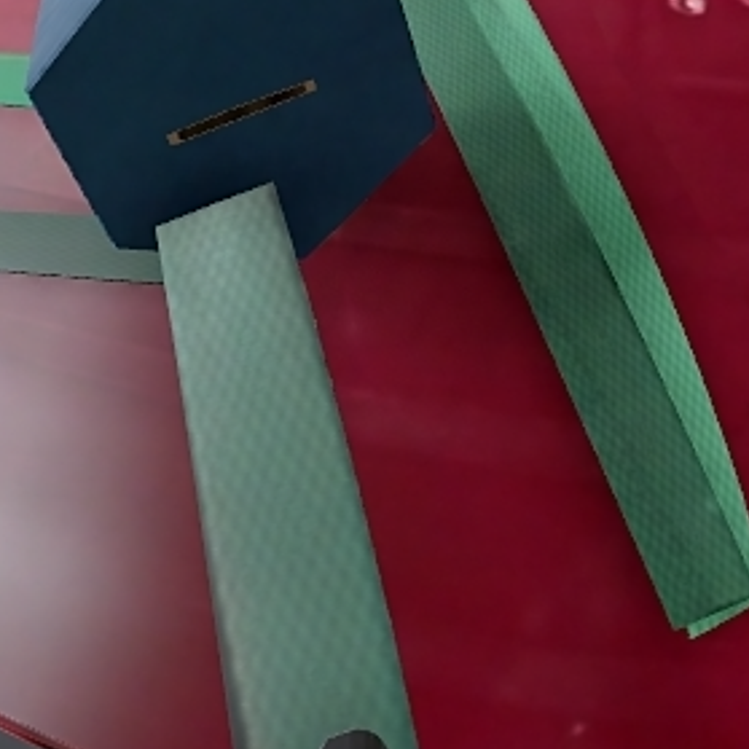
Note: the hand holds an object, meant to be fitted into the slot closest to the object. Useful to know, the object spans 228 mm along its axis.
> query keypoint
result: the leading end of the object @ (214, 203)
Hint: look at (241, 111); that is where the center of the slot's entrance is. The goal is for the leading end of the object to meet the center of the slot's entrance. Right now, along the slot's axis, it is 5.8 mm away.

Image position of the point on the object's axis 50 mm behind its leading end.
(278, 590)
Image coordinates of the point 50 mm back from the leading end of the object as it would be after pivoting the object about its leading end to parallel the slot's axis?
(274, 544)
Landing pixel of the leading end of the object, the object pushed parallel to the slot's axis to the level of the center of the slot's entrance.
(210, 177)
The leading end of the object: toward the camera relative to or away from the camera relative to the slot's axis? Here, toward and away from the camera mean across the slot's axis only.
away
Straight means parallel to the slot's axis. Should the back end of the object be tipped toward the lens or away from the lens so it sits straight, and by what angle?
Toward the lens, 12.0°
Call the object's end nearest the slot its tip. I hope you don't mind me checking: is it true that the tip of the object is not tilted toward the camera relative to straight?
No
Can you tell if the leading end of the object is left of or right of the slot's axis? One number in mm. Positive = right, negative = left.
-6
